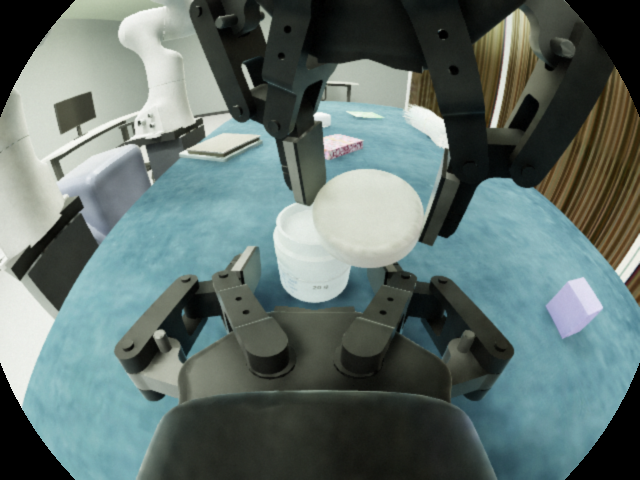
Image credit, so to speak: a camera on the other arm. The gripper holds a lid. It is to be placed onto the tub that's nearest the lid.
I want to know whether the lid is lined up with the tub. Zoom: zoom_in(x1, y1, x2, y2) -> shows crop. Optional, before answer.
zoom_in(220, 120, 490, 390)
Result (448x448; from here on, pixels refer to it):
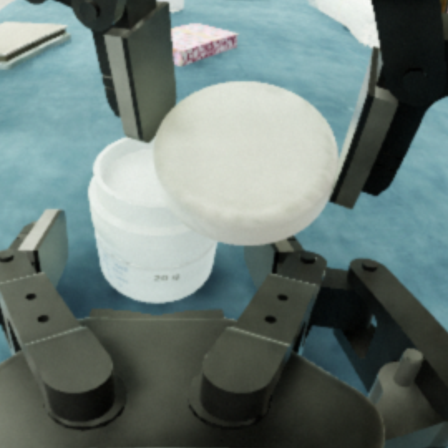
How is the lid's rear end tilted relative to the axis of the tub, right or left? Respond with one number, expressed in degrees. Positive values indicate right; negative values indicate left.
-7
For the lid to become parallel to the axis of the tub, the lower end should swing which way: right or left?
Left
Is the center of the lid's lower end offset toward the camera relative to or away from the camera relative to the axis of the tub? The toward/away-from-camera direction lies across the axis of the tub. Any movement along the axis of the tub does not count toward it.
Toward
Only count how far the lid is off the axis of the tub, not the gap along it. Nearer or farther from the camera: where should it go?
farther
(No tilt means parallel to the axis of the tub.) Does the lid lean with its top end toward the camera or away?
toward
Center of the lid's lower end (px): (245, 165)
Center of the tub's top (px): (157, 164)
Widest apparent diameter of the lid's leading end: 177 px
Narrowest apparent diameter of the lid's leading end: 142 px
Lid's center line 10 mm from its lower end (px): (246, 144)
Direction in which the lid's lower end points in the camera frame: [0.13, 0.54, 0.83]
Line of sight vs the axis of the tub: 55°
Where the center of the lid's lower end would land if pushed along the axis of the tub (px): (241, 188)
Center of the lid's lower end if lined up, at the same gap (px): (157, 142)
